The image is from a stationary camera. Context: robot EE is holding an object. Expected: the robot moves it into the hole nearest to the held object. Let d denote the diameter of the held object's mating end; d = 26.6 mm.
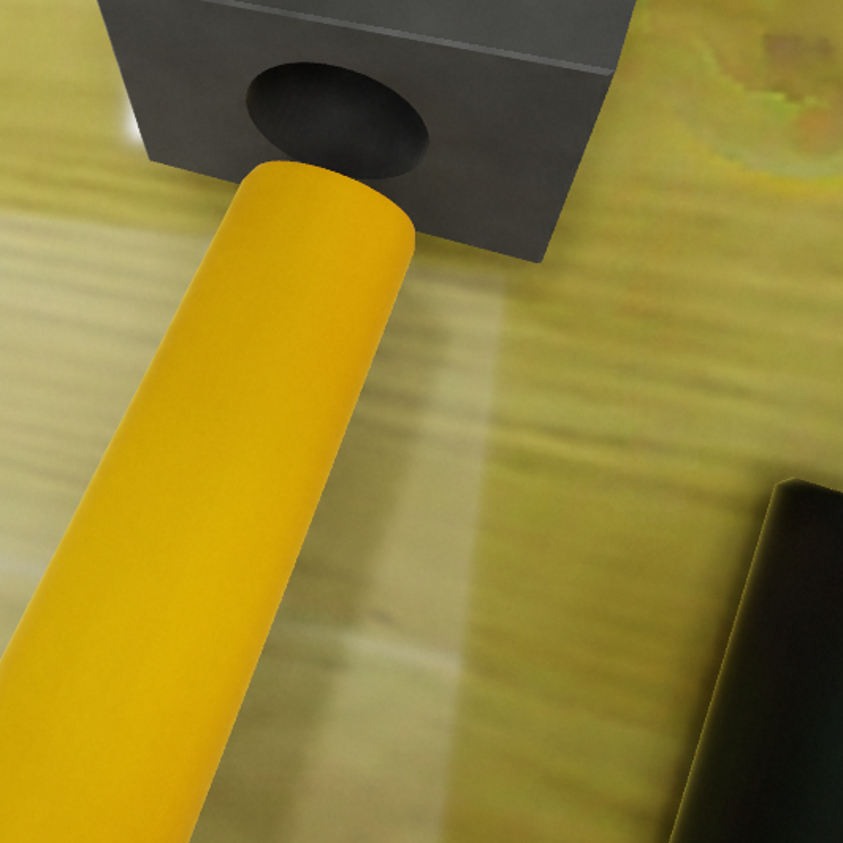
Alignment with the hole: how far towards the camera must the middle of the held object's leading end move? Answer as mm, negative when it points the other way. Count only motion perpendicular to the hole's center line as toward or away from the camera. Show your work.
Leading end at (333, 199), hole at (334, 124)
Gap along the axis ≈ 14.7 mm
Pushed straight in, it lands at (367, 115)
Its miss has a component of 20.0 px closer to the camera
Scale that way ≈ 3.91 px/mm
Offset = 20.0 / 3.91 = 5.1 mm
=> -5.1
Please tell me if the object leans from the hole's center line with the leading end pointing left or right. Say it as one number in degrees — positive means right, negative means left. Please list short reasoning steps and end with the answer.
Leading end at (333, 199)
50 mm back along its center line: (181, 543)
If it were straight, that would be at (193, 545)
The difference has a component of 11.8 px left
At about 8.39 px/mm, that's 11.8 / 8.39 = 1.4 mm
Its back end leans asin(1.4 / 50) = 2° that way, so its leading end points right
=> 2
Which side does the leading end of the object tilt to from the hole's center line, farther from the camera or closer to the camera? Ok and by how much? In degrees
8 deg closer
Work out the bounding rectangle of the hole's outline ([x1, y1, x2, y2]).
[245, 62, 428, 179]
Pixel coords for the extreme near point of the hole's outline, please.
(354, 71)
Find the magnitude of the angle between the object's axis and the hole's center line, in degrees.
9
